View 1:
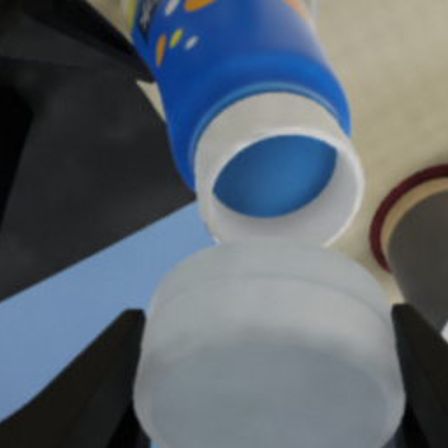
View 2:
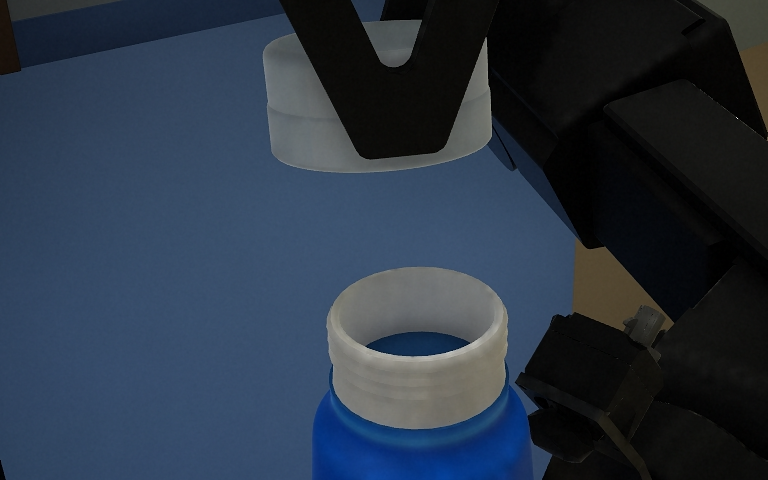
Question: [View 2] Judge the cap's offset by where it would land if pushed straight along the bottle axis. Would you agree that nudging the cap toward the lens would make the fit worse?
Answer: No
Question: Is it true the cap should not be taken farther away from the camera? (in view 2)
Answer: Yes
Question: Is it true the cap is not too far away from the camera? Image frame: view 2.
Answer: No
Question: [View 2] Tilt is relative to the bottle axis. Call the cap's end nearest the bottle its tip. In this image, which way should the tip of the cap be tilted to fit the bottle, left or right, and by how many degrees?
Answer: Left, 2 degrees
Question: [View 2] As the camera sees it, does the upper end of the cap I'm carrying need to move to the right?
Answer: Yes
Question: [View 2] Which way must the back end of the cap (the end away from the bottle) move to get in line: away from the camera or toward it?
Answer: Toward it
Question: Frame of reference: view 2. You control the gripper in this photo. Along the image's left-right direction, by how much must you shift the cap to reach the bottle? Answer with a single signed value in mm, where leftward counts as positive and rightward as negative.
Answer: -5 mm
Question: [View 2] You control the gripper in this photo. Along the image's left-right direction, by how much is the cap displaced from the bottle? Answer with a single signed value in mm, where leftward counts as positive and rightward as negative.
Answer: +5 mm
